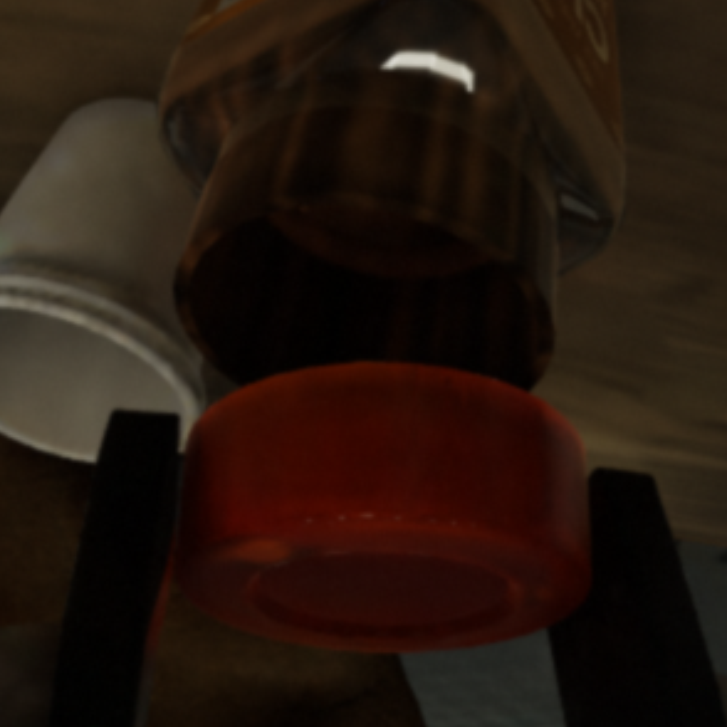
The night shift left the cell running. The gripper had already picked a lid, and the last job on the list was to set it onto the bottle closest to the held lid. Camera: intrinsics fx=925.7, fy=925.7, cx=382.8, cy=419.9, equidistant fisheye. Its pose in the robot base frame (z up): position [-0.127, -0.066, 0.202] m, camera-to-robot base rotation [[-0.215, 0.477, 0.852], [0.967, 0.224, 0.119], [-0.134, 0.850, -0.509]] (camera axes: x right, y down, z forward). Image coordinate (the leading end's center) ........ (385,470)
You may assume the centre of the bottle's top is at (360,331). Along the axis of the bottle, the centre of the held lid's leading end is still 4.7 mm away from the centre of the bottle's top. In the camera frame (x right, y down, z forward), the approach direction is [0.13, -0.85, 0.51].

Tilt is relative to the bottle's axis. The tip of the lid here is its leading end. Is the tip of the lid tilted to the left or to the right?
The tip is tilted to the left.
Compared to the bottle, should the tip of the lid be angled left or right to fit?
Right.
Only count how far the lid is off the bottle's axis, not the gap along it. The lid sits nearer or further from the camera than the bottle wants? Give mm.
Further, 18.6 mm.
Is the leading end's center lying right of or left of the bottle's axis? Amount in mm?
4.8 mm right
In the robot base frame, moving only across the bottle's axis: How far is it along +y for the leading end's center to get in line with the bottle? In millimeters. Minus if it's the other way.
-7.1
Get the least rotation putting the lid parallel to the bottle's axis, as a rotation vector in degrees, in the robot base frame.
[7, 0, 0]
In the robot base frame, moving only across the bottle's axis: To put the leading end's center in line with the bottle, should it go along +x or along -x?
-x
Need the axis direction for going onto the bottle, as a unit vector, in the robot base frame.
[0.00, 0.00, -1.00]
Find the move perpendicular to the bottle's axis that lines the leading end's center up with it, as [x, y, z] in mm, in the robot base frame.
[-17.8, -7.1, 0.0]
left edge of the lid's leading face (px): (184,458)
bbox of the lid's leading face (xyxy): [185, 360, 584, 544]
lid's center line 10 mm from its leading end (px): (384,554)
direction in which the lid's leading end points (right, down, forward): [0.02, -0.87, 0.49]
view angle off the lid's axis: 64 deg
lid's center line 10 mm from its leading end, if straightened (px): (372,552)
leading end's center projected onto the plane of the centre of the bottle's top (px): (391,433)
